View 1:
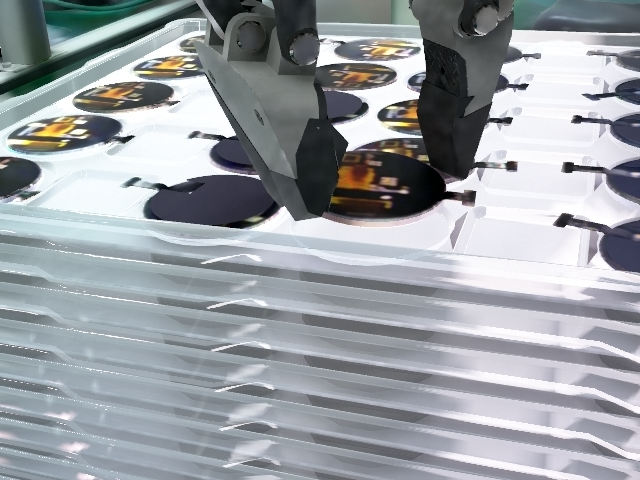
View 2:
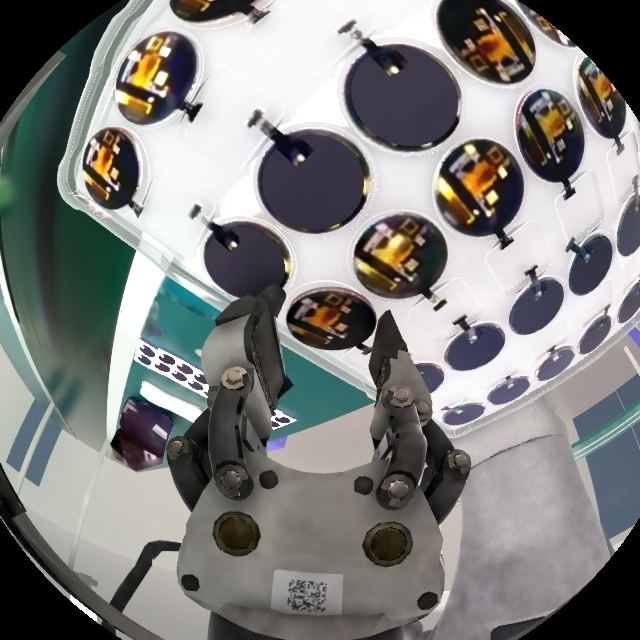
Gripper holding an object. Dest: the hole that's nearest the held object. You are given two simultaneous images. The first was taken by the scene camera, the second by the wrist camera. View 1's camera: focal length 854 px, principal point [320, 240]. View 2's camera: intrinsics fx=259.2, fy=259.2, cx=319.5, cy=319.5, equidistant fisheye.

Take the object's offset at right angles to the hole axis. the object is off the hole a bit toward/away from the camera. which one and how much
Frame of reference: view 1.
away, 7 mm
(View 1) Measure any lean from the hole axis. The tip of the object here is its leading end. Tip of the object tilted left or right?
Left
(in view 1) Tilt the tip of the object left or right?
Right
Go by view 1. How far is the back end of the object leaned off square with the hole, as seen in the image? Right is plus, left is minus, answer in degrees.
3.2°
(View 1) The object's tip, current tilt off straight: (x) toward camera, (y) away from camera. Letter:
y
